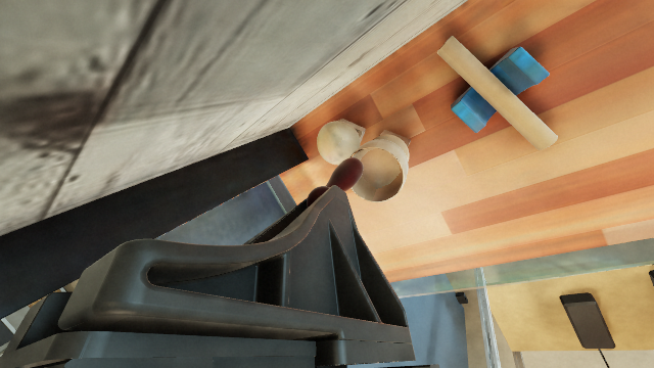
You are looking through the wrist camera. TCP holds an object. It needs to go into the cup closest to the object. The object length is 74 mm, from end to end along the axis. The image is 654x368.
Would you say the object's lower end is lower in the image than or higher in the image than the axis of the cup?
Higher
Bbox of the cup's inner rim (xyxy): [346, 148, 402, 201]
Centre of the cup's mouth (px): [373, 175]
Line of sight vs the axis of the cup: 25°
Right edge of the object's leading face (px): [363, 168]
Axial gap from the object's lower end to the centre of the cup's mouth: 1.0 mm
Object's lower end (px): [353, 167]
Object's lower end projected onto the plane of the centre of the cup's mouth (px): [353, 167]
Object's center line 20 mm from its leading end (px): [345, 176]
